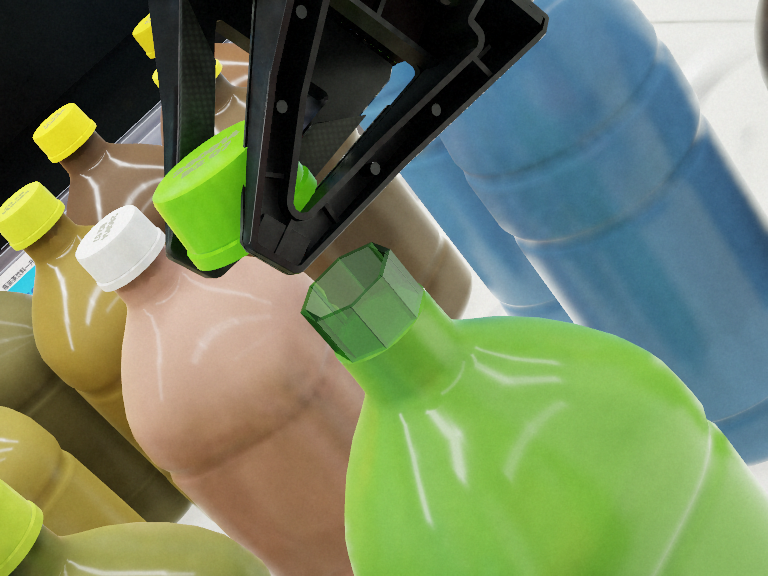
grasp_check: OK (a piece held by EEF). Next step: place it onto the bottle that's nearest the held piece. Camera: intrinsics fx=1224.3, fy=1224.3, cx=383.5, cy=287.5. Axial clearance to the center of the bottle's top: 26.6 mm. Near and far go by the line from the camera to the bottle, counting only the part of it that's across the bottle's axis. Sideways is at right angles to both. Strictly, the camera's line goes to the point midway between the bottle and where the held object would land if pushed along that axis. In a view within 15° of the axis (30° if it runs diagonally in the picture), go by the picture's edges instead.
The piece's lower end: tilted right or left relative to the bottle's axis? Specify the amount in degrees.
left, 3.7°
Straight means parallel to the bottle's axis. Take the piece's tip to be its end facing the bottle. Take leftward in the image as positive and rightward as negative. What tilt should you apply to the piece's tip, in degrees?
-3.7°
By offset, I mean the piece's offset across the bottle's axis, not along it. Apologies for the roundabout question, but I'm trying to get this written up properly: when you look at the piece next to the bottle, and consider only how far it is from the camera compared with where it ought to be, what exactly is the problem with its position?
It's too close to the camera
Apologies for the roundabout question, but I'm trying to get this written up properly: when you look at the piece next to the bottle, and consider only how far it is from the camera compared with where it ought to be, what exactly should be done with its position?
Move it farther from the camera
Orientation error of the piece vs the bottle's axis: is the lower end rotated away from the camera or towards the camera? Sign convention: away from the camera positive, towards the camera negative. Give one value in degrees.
-4.2
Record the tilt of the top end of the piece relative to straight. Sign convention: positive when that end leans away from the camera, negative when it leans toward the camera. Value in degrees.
4.2°
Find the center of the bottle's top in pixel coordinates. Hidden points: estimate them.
(344, 281)
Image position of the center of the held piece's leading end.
(255, 222)
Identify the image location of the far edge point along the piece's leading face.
(243, 207)
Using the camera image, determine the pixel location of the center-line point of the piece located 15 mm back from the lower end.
(215, 168)
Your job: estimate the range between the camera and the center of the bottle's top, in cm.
28.5 cm
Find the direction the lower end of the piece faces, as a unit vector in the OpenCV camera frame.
[0.54, 0.75, 0.38]
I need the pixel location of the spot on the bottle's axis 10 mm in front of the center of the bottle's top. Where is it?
(319, 251)
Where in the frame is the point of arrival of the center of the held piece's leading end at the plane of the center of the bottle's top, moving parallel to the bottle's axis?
(327, 304)
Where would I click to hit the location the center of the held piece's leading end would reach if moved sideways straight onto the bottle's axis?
(275, 198)
